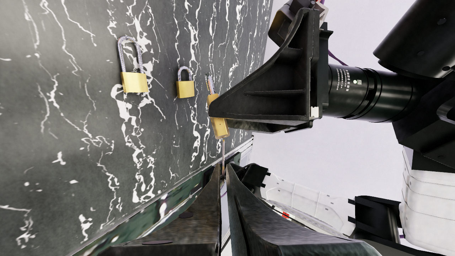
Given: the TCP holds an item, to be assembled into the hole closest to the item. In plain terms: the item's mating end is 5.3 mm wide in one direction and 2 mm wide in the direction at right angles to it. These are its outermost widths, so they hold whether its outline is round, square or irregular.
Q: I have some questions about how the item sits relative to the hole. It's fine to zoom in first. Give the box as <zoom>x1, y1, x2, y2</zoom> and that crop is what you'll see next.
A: <zoom>170, 100, 270, 200</zoom>
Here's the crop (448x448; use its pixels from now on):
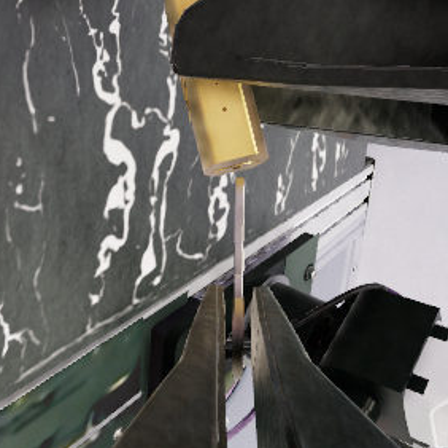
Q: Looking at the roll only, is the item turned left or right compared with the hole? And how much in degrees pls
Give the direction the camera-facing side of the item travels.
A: Hard to tell from this view: probably between 12° left and 19° right. I'd look again from closer, or from another side.
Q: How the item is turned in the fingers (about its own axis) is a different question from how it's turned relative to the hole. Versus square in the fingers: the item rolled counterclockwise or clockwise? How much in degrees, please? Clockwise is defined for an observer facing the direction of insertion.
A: Can't tell exactly from this view: probably between 21° clockwise and 10° counterclockwise. I'd look again from closer, or from another side.
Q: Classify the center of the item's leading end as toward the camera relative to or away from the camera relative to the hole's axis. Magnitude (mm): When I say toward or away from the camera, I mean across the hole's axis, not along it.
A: Hard to tell from this view: somewhere between 31.0 mm toward and 2.0 mm toward. I'd look again from closer, or from another side.
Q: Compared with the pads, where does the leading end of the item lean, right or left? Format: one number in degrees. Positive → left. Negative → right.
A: -1
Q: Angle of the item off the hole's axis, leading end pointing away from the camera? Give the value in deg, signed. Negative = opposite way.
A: 3
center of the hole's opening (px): (236, 167)
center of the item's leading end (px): (239, 178)
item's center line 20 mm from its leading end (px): (238, 271)
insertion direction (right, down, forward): [-0.24, -0.96, 0.11]
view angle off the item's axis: 85°
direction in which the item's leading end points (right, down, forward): [0.01, -0.99, 0.17]
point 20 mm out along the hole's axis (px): (257, 251)
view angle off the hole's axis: 87°
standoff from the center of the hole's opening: 2.9 mm
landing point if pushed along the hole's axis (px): (236, 165)
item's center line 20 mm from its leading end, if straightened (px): (262, 268)
